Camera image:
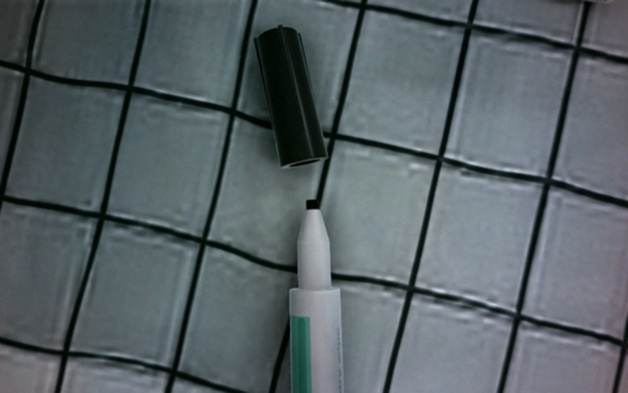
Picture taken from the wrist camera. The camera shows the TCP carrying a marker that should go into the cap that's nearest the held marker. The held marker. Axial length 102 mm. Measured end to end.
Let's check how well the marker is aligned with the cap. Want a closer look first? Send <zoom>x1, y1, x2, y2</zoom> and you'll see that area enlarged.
<zoom>230, 120, 420, 310</zoom>
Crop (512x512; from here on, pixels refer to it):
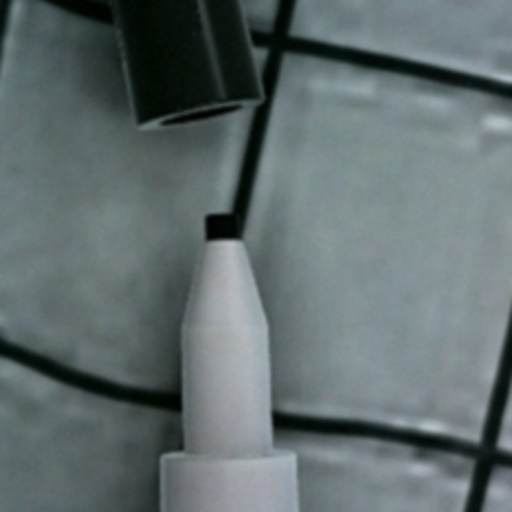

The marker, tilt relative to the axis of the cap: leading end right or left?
right

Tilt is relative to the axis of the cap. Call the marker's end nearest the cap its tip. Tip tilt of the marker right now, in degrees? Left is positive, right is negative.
-10°

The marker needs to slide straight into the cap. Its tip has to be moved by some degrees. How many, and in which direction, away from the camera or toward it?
8 degrees, toward the camera.

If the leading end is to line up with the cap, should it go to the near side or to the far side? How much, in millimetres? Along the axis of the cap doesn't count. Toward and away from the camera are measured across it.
Unclear from this view: somewhere between 3.0 mm to the near side and 8.0 mm to the far side. A closer look or another angle would help.
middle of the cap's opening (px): (200,115)
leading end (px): (221,215)
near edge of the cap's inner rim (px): (199,110)
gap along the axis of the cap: 12.2 mm
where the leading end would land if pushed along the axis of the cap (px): (199,114)
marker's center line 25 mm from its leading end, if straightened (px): (266,424)
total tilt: 13°
